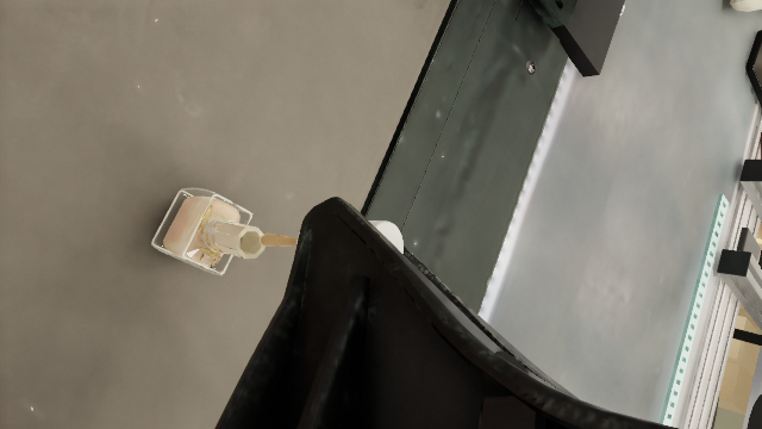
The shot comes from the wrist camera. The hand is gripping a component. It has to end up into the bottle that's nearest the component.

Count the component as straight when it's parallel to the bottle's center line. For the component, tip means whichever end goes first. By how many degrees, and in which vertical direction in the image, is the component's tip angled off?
6° down
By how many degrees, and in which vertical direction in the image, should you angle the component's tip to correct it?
6° up
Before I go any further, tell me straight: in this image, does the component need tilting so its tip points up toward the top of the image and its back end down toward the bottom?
Yes
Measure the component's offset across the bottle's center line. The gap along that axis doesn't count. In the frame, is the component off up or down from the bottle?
up
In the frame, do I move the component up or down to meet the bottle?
down
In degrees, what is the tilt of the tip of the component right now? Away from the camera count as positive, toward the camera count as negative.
-7°
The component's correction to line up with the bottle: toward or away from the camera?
Toward
